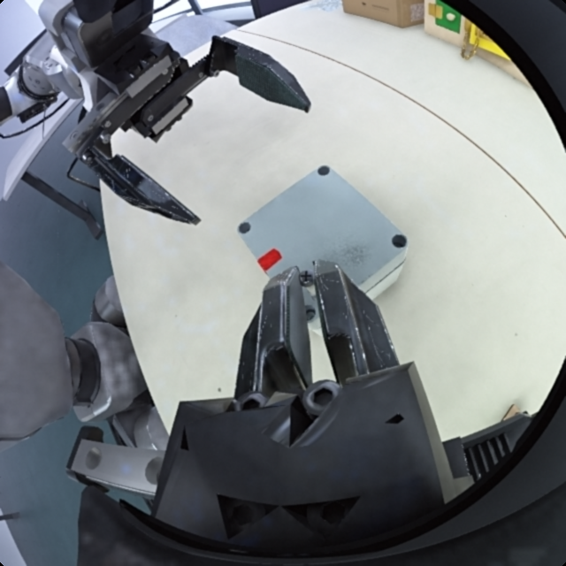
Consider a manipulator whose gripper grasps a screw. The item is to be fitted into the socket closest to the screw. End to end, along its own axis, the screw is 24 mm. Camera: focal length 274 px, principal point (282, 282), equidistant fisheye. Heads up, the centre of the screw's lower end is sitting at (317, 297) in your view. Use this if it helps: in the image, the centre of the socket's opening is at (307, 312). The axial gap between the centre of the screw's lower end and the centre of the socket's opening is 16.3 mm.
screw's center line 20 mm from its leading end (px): (308, 280)

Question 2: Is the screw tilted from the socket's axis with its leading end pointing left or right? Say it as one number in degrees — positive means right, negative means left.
1

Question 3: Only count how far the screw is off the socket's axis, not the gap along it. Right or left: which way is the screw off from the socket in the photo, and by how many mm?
Right, 7 mm

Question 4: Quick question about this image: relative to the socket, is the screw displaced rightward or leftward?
It's displaced rightward.
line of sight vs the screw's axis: 23°

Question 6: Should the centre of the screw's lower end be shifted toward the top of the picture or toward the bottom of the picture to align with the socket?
down

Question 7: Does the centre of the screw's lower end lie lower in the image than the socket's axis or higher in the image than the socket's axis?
higher
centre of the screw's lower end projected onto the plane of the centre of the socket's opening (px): (321, 305)
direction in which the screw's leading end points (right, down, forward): [0.28, 0.39, 0.87]
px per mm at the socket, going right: 1.9

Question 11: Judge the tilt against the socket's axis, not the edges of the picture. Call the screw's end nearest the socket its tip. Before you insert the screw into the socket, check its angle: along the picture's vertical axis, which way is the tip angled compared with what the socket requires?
Down

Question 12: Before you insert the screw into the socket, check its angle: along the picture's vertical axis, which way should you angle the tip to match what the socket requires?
Up
